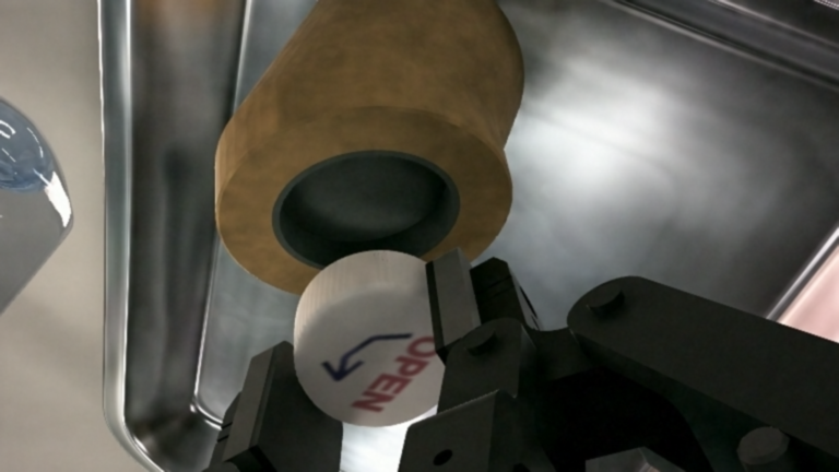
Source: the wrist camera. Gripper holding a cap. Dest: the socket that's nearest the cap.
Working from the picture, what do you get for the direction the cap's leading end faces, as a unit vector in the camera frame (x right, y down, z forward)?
[-0.09, -0.45, 0.89]

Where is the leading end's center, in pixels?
(377, 324)

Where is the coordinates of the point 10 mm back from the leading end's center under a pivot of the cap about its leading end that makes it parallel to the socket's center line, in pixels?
(383, 368)

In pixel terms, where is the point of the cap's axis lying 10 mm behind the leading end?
(380, 352)

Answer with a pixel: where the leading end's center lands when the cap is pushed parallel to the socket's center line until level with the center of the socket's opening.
(369, 256)

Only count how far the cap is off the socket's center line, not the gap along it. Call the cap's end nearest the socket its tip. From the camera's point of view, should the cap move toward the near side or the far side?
Toward the near side.

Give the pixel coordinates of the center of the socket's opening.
(367, 216)

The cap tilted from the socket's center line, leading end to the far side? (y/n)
yes

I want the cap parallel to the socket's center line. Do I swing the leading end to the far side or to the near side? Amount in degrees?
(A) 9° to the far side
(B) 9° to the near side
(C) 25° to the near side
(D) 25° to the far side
C
